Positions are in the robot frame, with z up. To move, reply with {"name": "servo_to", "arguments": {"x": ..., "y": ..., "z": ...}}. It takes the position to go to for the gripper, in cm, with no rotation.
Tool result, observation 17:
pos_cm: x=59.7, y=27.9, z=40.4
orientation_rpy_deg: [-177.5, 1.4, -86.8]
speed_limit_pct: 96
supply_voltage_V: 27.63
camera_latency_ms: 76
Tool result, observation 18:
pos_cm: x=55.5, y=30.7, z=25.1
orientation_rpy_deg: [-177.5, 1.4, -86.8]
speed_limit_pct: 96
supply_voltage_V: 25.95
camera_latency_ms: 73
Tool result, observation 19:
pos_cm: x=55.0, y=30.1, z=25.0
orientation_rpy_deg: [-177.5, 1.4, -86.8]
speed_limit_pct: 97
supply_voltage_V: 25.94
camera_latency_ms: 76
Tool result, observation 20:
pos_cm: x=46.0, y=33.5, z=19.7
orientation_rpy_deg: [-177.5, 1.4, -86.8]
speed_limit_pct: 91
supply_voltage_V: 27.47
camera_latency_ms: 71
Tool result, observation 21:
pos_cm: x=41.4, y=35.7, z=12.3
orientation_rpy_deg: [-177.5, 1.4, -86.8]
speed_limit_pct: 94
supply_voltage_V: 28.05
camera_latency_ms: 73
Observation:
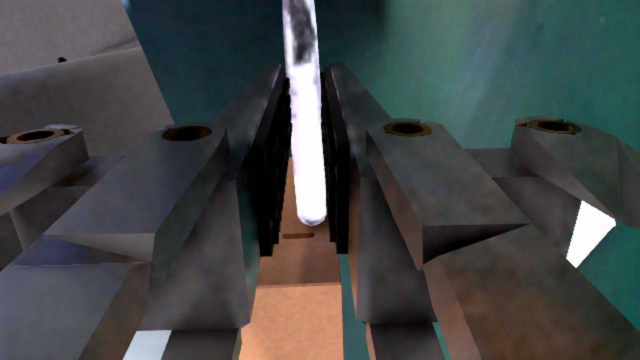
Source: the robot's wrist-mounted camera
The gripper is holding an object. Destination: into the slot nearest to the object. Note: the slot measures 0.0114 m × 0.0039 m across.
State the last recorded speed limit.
94%
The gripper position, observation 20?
x=46.0, y=33.5, z=19.7
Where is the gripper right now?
x=41.4, y=35.7, z=12.3
